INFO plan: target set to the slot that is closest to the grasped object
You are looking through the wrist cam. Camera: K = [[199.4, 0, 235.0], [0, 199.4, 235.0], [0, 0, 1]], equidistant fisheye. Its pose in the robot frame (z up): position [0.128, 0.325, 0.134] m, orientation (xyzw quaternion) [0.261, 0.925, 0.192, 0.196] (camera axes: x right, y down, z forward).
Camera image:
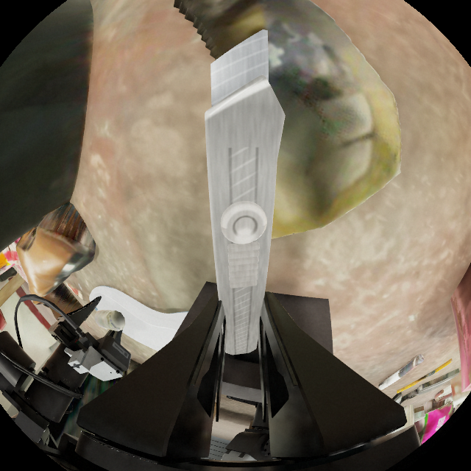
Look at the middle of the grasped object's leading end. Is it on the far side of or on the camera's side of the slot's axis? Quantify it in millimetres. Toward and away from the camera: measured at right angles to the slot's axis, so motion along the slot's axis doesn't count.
Far side, 3.8 mm
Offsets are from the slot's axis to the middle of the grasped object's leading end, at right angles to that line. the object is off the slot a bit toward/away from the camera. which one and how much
away, 3.8 mm
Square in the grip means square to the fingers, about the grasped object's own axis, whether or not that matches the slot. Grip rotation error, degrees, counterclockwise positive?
+8.7°
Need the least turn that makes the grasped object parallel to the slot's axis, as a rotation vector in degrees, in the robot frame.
[3, -2, 1]
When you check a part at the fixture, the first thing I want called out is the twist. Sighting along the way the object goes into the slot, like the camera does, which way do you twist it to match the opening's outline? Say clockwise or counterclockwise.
clockwise
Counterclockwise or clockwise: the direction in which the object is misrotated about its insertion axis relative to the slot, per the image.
counterclockwise
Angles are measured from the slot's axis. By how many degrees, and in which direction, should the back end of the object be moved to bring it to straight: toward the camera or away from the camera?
3.8°, away from the camera
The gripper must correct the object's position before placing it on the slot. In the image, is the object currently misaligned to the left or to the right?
To the left
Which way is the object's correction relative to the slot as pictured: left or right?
Right
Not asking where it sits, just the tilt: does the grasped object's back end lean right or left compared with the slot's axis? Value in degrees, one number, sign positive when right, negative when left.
0.7
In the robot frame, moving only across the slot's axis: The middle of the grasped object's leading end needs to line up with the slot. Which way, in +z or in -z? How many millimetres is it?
+z, 2.6 mm
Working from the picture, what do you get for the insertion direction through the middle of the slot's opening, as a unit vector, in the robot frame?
[0.57, 0.82, 0.00]
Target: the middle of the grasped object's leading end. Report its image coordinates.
(240, 350)
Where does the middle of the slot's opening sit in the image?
(248, 357)
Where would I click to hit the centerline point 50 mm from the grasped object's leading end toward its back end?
(241, 308)
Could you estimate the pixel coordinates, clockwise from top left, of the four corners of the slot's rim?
(234, 349), (265, 355), (263, 364), (231, 358)
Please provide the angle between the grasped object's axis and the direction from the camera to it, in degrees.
25.0°
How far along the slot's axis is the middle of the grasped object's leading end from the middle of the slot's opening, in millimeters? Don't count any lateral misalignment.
2.5 mm
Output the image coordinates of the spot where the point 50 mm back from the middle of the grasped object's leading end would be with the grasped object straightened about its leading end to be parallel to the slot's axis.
(240, 303)
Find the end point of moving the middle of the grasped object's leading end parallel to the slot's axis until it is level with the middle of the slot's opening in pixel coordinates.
(240, 352)
